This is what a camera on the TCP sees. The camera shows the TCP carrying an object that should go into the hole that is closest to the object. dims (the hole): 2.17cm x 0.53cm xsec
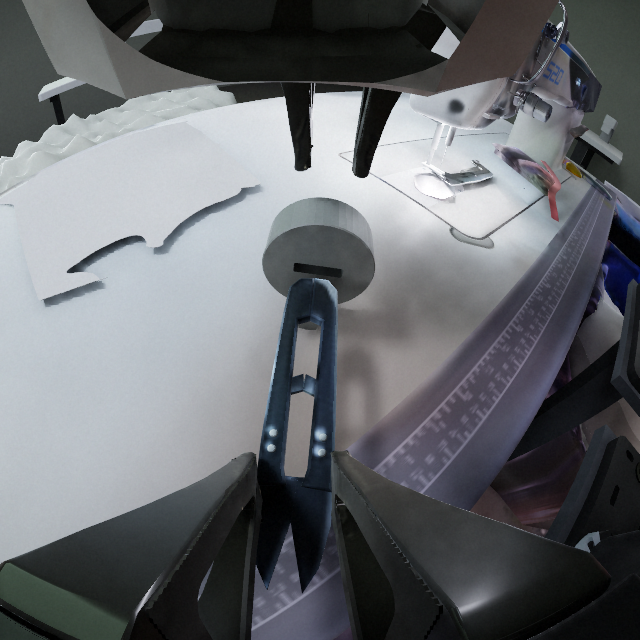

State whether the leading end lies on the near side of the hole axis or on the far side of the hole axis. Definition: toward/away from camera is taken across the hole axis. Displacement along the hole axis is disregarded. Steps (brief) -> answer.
Leading end at x=314, y=281, hole at x=318, y=270
Gap along the axis ≈ 3.9 mm
Pushed straight in, it lands at x=314, y=274
Its miss has a component of 4.7 px to the far side
Scale that way ≈ 1.63 px/mm
Offset = 4.7 / 1.63 = 2.9 mm
Answer: Far side

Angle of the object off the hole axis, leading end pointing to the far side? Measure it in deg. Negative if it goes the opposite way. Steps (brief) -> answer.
Leading end at x=314, y=281
50 mm back along its center line: x=303, y=386
If it were straight, that would be at x=304, y=387
The difference has a component of 0.3 px to the near side
At about 1.24 px/mm, that's 0.3 / 1.24 = 0.2 mm
Its rear end leans asin(0.2 / 50) = 0° that way
Answer: 0

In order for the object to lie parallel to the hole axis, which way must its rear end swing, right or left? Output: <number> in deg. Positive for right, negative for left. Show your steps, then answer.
Leading end at x=314, y=281
50 mm back along its center line: x=303, y=386
If it were straight, that would be at x=304, y=387
The difference has a component of 0.8 px left
At about 2.94 px/mm, that's 0.8 / 2.94 = 0.3 mm
Its rear end leans asin(0.3 / 50) = 0° that way
Answer: 0

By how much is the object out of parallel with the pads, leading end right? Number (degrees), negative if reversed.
7

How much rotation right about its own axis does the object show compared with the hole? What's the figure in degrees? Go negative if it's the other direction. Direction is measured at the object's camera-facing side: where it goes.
-5

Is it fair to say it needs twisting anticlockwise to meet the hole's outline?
No

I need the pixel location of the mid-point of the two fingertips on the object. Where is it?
x=294, y=470

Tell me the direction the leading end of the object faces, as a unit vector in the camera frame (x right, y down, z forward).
[0.06, -0.79, 0.61]
